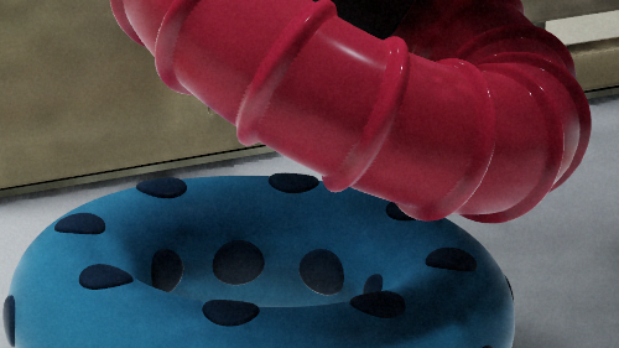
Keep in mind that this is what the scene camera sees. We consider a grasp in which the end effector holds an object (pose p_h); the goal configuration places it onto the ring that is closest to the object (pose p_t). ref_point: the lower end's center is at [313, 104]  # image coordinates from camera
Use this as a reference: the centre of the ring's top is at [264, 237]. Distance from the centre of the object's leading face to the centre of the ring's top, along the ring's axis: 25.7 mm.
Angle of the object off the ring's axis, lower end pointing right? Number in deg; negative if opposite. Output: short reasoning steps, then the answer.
Lower end at [313, 104]
20 mm back along its center line: [362, 14]
If it were straight, that would be at [317, 1]
The difference has a component of 44.9 px right
At about 5.41 px/mm, that's 44.9 / 5.41 = 8.3 mm
Its upper end leans asin(8.3 / 20) = 25° that way, so its lower end points left
Answer: -25
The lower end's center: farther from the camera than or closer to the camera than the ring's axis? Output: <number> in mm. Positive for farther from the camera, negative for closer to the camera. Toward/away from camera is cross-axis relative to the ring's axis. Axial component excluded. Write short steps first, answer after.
Lower end at [313, 104], ring at [264, 237]
Gap along the axis ≈ 25.7 mm
Pushed straight on, it lands at [307, 232]
Its miss has a component of 6.4 px farther from the camera
Scale that way ≈ 1.85 px/mm
Offset = 6.4 / 1.85 = 3.5 mm
Answer: +3.5
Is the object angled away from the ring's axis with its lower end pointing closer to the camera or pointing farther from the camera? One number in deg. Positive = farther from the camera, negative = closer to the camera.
+3
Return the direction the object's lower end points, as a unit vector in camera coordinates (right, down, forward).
[-0.43, 0.81, 0.40]
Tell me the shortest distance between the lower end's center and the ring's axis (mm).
8.7
